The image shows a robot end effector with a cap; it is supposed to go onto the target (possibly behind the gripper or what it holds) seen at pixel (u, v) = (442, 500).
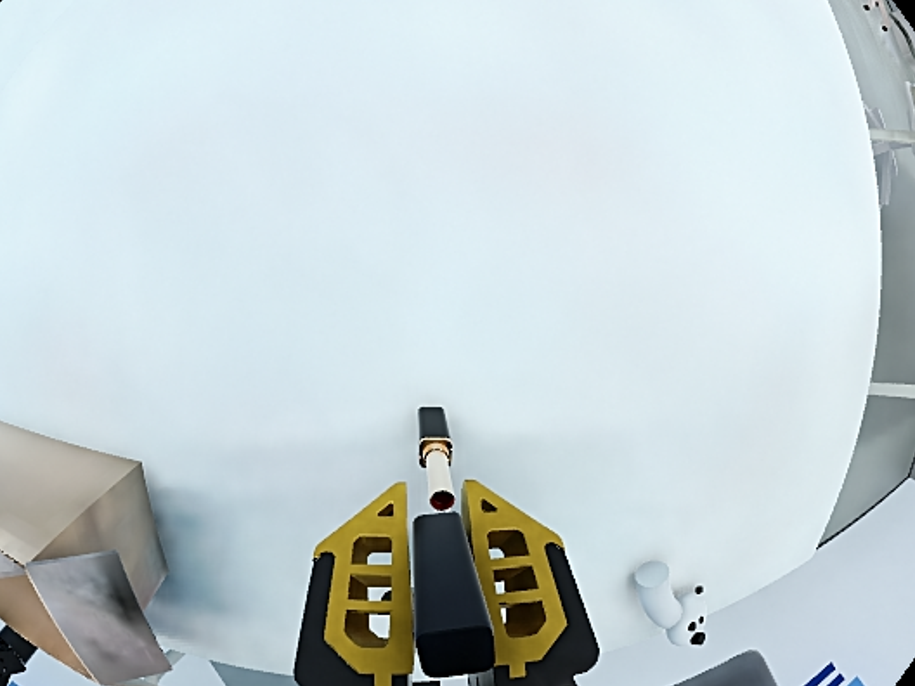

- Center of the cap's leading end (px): (438, 534)
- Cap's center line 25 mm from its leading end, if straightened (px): (445, 592)
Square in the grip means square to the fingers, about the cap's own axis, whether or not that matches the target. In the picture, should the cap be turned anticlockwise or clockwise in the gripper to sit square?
clockwise
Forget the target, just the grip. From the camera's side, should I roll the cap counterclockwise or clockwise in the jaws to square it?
clockwise
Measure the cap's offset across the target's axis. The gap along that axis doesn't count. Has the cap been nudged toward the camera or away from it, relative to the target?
Toward it
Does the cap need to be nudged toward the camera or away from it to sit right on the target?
Away from it
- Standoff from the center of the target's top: 23.4 mm
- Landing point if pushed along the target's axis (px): (434, 494)
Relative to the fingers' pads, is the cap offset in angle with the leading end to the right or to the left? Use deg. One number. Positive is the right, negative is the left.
0
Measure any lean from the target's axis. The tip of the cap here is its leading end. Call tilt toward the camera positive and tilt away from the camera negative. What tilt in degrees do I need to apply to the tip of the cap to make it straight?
+10°
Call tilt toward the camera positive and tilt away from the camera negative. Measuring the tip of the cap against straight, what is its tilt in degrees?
-10°
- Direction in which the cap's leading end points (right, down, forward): [-0.08, -0.01, 1.00]
